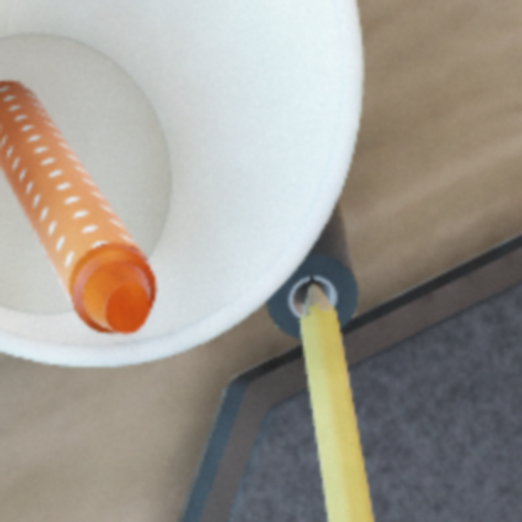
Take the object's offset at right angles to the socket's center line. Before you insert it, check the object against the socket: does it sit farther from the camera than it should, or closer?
Closer
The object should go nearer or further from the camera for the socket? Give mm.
Further, 7 mm.
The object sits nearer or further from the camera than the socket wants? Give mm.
Nearer, 7 mm.
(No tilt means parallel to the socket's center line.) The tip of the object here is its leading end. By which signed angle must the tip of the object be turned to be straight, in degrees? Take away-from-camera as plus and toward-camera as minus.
+3°
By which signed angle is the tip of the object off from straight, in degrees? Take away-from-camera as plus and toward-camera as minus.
-3°
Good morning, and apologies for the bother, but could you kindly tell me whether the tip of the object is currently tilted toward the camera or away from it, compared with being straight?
Toward
